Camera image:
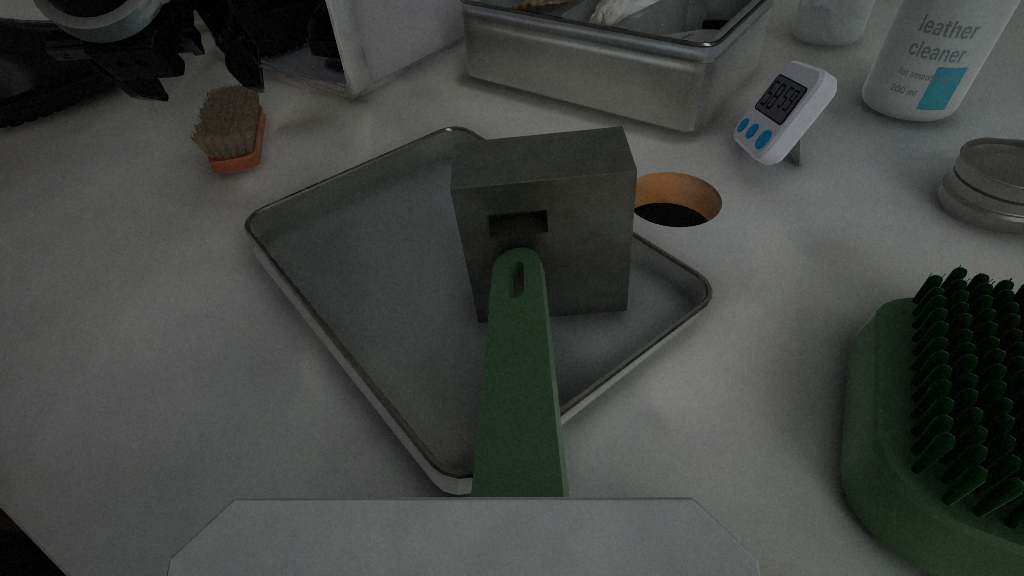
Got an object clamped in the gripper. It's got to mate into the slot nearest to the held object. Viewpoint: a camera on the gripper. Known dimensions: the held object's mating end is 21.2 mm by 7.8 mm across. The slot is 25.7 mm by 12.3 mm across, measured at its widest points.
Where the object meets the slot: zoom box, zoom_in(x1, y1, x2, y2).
zoom_in(410, 110, 680, 380)
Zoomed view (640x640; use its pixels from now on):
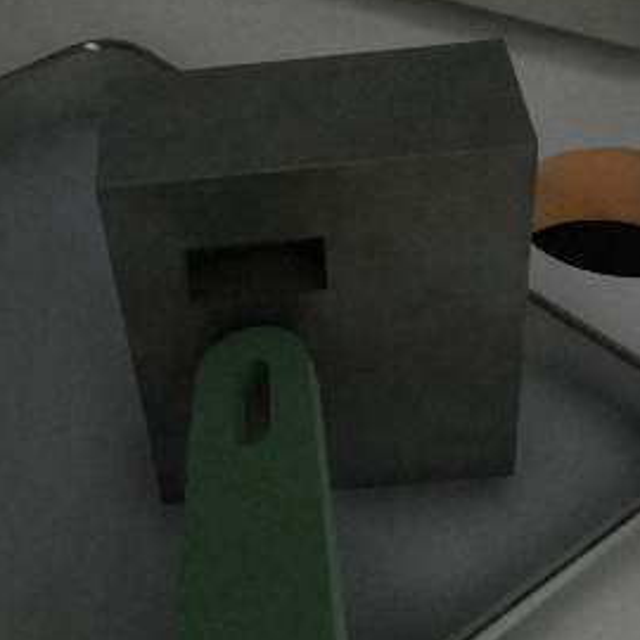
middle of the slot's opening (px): (254, 270)
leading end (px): (256, 341)
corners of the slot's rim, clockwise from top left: (178, 249), (325, 235), (328, 290), (187, 303)
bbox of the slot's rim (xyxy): [178, 235, 328, 303]
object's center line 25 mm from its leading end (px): (257, 445)
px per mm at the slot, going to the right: 5.6
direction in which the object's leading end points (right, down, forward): [0.00, -0.76, 0.65]
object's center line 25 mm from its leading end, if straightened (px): (261, 436)
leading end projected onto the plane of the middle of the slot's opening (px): (256, 332)
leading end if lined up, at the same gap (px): (255, 278)

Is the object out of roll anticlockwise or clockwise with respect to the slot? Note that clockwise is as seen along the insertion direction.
anticlockwise

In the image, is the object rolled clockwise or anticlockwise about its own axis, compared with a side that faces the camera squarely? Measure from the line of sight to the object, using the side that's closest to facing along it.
anticlockwise

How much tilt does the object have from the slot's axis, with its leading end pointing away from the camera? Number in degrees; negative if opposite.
-5

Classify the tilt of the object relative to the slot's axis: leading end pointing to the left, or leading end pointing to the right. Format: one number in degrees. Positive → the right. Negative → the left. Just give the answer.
2

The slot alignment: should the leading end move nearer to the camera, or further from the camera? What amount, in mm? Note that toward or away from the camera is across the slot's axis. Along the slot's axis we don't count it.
15 mm nearer

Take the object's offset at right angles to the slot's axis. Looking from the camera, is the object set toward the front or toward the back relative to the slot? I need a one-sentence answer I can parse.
It is set toward the back.
